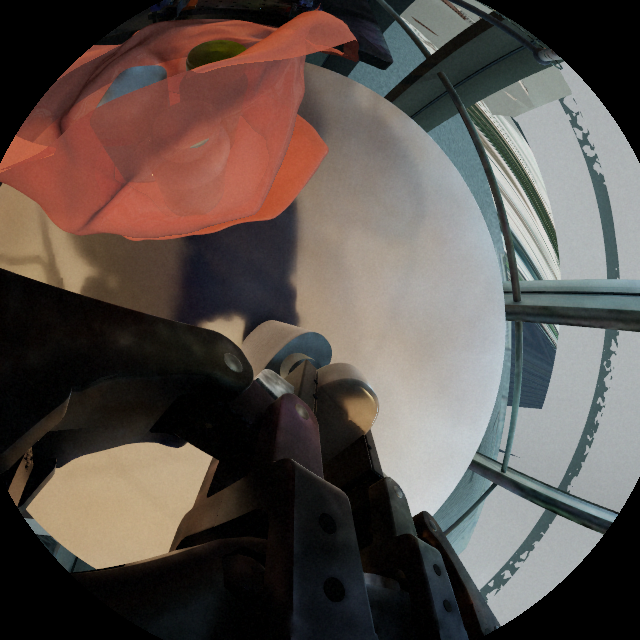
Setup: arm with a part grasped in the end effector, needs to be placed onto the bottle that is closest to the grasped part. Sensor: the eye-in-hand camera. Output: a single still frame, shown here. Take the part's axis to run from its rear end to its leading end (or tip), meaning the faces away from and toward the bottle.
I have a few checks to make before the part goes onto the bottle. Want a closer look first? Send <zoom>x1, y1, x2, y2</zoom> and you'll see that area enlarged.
<zoom>240, 350, 380, 490</zoom>
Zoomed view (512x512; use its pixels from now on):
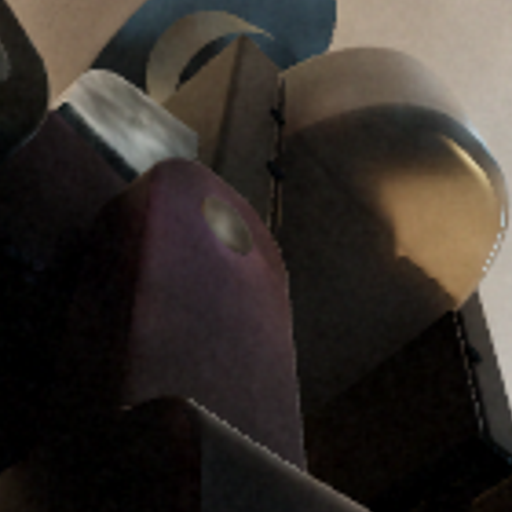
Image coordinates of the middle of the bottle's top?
(241, 100)
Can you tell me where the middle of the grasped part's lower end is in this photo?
(293, 204)
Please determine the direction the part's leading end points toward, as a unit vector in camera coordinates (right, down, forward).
[-0.03, -0.09, 1.00]
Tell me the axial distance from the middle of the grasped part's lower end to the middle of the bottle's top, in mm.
14
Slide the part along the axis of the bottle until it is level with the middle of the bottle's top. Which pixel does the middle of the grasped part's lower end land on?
(250, 165)
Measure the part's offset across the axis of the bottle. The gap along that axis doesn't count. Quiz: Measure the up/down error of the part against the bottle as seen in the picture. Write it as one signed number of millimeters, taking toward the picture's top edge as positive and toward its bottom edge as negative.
-9 mm
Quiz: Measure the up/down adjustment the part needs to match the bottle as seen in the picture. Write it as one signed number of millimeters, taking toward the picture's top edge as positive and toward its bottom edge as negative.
+9 mm
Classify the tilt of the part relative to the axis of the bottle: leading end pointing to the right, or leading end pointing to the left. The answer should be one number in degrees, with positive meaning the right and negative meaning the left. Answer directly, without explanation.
22
